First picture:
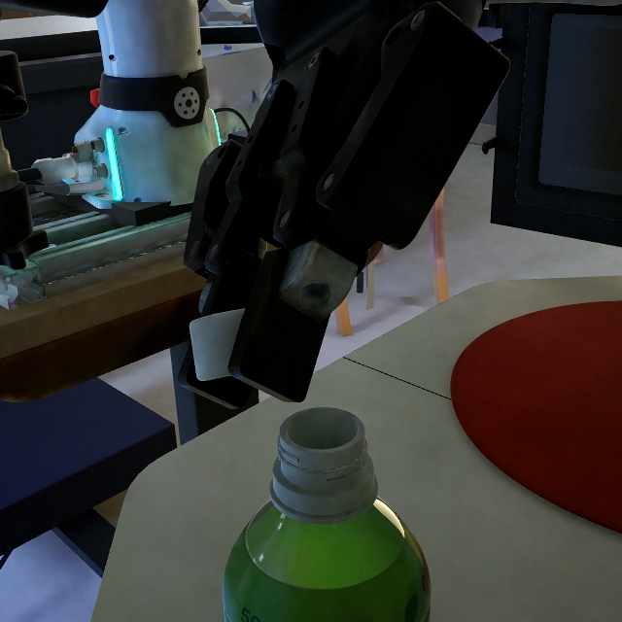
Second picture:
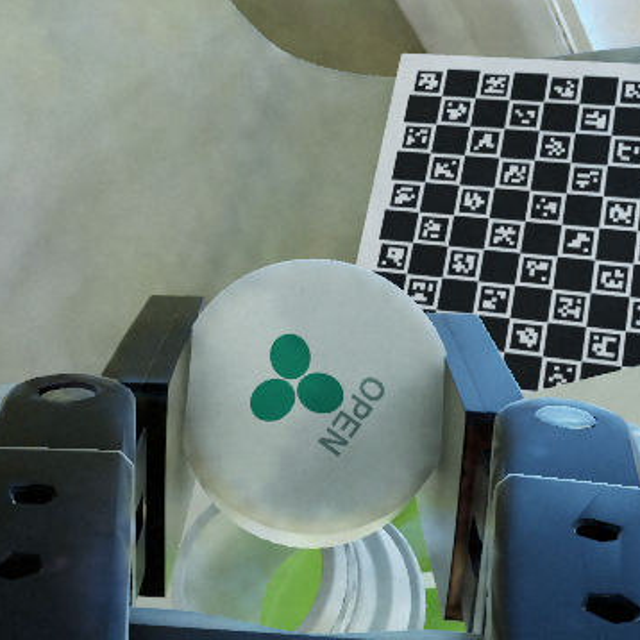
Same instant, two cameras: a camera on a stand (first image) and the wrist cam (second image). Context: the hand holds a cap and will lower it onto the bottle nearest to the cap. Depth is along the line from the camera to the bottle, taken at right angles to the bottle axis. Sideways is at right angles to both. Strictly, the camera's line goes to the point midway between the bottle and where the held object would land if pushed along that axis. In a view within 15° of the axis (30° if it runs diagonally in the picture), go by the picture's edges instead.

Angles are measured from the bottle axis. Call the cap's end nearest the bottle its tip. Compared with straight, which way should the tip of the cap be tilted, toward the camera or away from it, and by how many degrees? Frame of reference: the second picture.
Toward the camera, 29°
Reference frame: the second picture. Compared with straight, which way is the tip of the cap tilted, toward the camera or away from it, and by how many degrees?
Away from the camera, 29°
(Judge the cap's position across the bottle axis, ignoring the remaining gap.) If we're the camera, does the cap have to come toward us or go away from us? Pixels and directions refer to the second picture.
away from us
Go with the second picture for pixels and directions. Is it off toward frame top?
Yes
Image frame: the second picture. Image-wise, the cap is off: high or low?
High
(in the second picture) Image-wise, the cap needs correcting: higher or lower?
Lower
